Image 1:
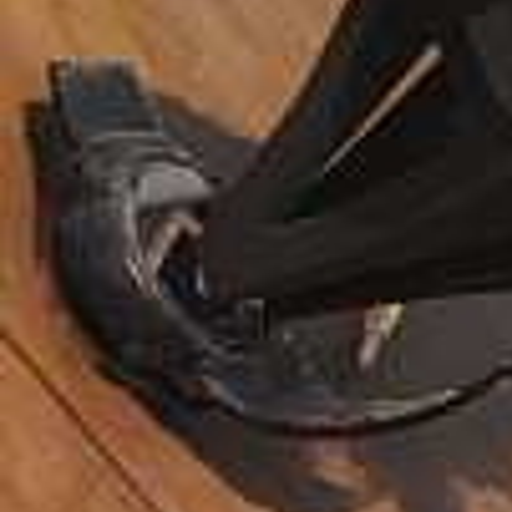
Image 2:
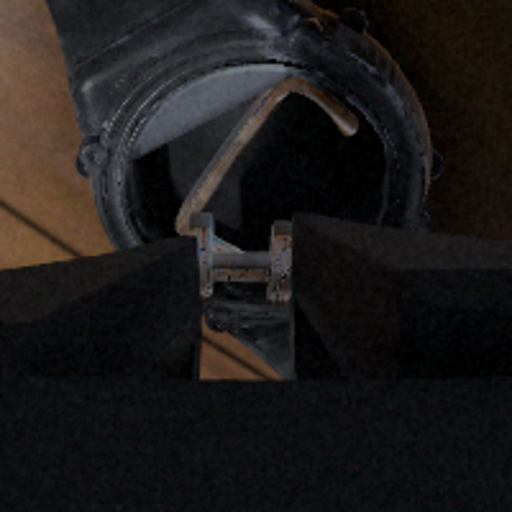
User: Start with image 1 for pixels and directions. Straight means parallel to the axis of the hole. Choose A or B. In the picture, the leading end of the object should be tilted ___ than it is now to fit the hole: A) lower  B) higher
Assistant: A
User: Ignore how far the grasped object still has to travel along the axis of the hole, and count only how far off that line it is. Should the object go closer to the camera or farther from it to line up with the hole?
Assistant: Farther
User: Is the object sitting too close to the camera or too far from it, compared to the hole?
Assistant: Too close
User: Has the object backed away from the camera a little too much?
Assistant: No
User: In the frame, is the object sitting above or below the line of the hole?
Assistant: Below
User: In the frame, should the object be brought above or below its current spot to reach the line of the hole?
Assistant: Above
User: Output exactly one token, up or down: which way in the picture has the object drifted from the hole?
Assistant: down
